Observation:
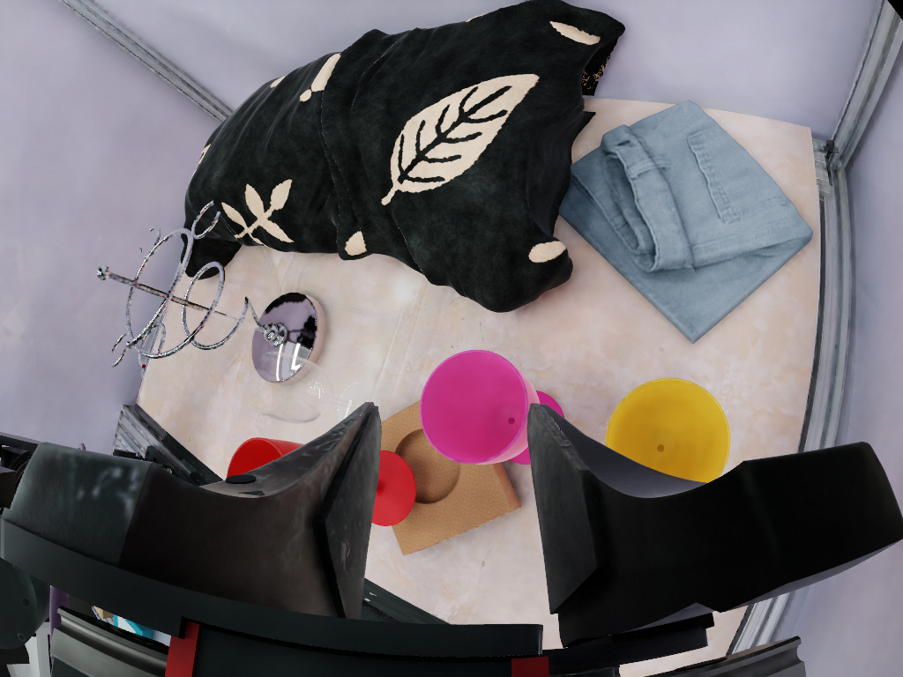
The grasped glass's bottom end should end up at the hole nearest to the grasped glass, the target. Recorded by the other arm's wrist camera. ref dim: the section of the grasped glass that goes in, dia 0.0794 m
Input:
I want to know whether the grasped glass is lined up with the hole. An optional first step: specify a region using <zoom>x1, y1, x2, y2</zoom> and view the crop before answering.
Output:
<zoom>310, 390, 510, 590</zoom>
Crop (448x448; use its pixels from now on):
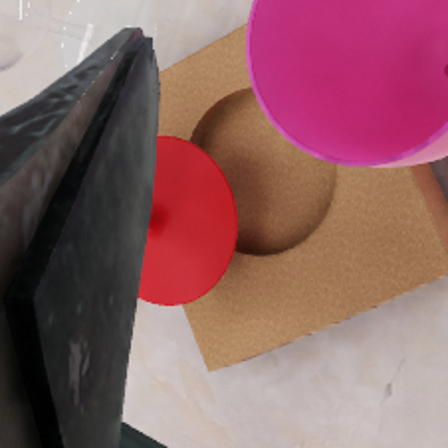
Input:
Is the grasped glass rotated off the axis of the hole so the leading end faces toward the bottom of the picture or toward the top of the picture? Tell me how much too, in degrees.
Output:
1° up
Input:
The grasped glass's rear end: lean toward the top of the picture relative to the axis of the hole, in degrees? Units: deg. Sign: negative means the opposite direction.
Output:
-1
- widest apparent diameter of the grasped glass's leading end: 170 px
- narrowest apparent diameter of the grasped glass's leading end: 141 px
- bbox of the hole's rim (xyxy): [184, 86, 337, 255]
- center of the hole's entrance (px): (257, 171)
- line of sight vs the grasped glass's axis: 35°
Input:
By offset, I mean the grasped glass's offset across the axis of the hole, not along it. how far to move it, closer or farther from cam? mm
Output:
closer, 31.6 mm
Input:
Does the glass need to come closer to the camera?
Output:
Yes.
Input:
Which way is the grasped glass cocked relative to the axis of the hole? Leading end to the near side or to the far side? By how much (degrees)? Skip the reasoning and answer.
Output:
2° to the near side
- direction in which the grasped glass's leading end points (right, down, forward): [0.44, 0.25, 0.86]
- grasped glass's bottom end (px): (164, 221)
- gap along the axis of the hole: 32.5 mm
